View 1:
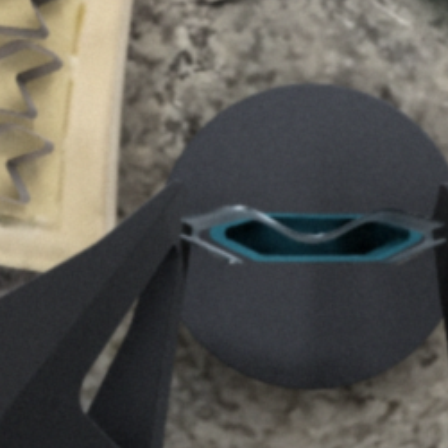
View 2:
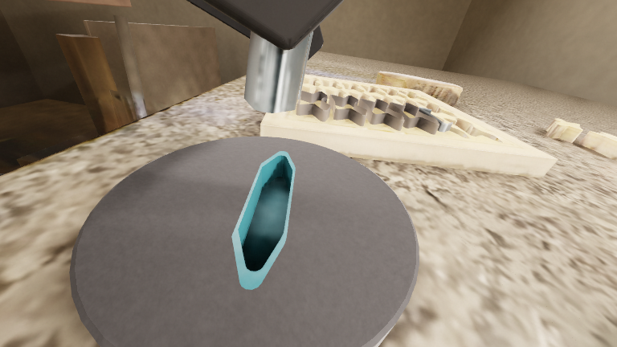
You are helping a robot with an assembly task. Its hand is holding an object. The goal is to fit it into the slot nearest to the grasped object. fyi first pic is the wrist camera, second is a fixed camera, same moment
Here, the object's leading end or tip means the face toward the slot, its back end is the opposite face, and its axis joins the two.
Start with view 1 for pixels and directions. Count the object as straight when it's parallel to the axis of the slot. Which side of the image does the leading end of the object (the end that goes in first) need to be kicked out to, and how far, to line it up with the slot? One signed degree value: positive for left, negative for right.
9°
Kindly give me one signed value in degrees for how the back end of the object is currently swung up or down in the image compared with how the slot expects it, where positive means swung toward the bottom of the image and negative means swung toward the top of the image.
-5°
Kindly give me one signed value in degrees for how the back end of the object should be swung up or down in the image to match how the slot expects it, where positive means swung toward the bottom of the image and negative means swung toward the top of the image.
+5°
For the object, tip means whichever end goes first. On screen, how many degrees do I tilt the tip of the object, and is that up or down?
5°, up
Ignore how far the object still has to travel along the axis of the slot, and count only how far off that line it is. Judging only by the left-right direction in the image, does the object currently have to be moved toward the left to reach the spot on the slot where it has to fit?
No
